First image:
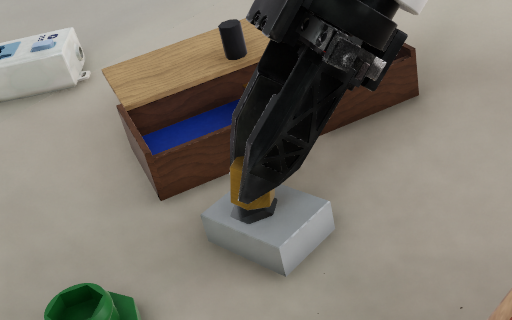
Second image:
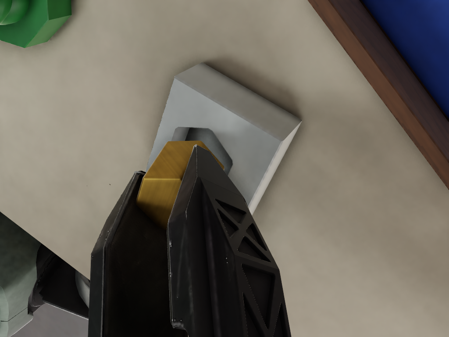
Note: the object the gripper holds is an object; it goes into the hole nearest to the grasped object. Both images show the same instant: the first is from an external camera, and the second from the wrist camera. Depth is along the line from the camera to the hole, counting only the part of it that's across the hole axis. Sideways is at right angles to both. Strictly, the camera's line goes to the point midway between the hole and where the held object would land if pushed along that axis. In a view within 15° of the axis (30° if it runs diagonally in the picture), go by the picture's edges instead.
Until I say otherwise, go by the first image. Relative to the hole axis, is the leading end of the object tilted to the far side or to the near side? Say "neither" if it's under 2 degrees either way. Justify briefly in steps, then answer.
Leading end at x=252, y=199
10 mm back along its center line: x=252, y=181
If it were straight, that would be at x=248, y=183
The difference has a component of 1.2 px to the far side
At about 1.16 px/mm, that's 1.2 / 1.16 = 1.0 mm
Its back end leans asin(1.0 / 10) = 6° that way, so its leading end points to the near side
Final answer: near side

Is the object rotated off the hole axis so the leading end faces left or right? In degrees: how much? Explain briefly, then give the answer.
Leading end at x=252, y=199
10 mm back along its center line: x=252, y=181
If it were straight, that would be at x=248, y=183
The difference has a component of 4.4 px right
At about 2.06 px/mm, that's 4.4 / 2.06 = 2.1 mm
Its back end leans asin(2.1 / 10) = 12° that way, so its leading end points left
Final answer: left, 12 degrees
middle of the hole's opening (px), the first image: x=254, y=207
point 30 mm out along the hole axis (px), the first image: x=241, y=158
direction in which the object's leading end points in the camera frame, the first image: [0.00, 0.90, 0.43]
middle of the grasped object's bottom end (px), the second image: x=191, y=166
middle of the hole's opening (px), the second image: x=198, y=159
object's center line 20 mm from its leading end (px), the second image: x=169, y=205
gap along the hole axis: 4.8 mm
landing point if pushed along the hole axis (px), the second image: x=198, y=160
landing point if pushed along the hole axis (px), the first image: x=254, y=207

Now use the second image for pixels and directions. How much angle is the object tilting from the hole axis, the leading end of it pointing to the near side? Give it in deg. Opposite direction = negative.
-2
